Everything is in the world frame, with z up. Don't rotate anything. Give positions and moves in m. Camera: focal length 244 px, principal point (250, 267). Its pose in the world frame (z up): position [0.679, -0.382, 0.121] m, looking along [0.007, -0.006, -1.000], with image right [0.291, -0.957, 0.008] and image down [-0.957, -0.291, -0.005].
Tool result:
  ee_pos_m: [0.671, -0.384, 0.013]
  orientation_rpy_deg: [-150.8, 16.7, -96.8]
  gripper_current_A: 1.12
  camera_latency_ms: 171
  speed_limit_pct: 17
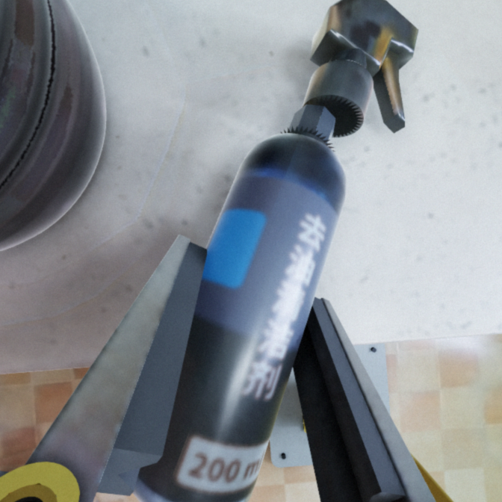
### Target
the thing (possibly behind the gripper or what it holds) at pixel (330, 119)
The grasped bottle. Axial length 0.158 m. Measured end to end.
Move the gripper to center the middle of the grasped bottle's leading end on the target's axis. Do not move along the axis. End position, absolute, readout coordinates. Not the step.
[0.671, -0.391, 0.014]
